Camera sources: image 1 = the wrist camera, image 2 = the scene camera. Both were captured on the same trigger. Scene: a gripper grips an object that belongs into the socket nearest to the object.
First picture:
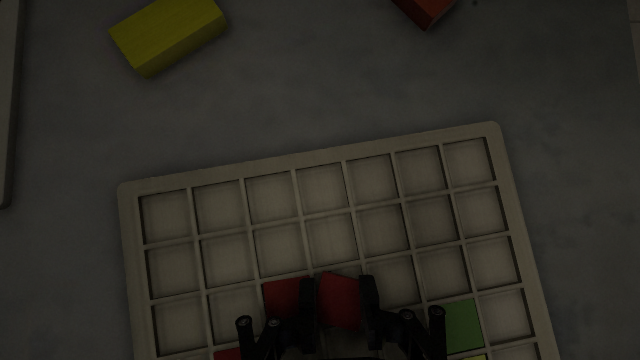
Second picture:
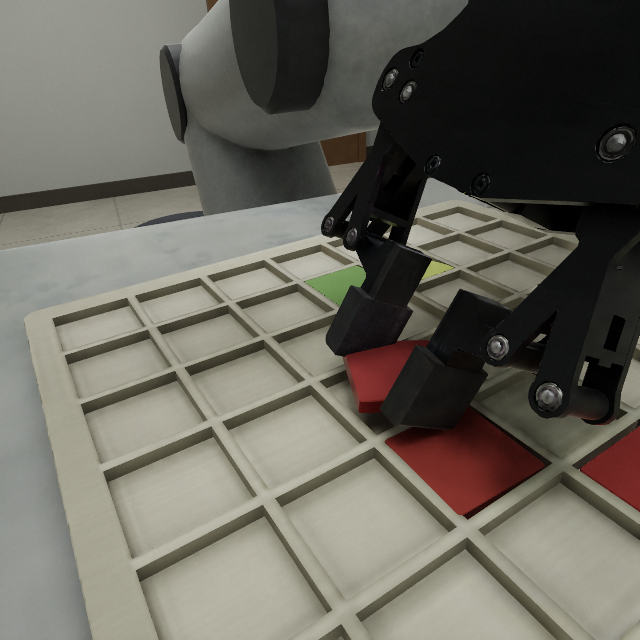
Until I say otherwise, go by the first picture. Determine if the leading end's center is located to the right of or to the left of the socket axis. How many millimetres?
Left, 1.4 mm
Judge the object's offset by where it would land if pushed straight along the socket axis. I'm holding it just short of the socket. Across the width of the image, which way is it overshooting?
To the left.
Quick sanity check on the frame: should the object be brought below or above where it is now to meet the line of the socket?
Above
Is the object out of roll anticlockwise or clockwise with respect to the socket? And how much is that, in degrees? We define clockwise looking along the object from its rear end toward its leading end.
Clockwise, 24.7°
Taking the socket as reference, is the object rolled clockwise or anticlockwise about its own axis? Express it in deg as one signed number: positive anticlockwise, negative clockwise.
-24.7
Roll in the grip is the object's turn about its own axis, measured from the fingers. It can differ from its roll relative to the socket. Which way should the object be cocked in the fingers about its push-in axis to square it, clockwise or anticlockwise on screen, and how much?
anticlockwise, 17.4°
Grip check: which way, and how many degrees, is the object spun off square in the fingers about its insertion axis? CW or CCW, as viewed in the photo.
CW 17.4°
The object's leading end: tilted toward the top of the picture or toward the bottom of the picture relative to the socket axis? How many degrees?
Up, 4.8°
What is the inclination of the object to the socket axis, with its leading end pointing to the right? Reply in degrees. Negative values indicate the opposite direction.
2.8
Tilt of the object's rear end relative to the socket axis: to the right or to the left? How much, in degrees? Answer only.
Left, 2.8°
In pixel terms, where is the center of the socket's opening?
(342, 293)
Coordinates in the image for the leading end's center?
(340, 299)
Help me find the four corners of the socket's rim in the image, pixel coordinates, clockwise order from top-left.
(313, 273), (361, 264), (370, 313), (322, 324)
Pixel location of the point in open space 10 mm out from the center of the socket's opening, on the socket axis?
(344, 298)
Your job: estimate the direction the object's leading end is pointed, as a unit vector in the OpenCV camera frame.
[0.00, 0.04, 1.00]
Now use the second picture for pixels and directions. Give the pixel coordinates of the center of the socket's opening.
(385, 388)
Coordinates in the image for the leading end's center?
(395, 378)
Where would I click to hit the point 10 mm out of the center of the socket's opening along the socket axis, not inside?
(386, 357)
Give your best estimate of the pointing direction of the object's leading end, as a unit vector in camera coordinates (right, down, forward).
[-0.05, 0.86, 0.51]
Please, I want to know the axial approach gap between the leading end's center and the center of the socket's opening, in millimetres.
3.4 mm
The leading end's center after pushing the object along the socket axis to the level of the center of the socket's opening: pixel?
(395, 388)
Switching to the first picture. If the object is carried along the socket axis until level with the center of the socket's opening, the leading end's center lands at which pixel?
(339, 298)
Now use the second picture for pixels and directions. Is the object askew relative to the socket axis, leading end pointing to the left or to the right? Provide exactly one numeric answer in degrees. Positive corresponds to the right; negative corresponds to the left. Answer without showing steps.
-5.5
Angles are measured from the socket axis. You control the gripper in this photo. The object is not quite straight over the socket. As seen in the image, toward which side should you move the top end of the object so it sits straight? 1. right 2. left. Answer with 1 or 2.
2
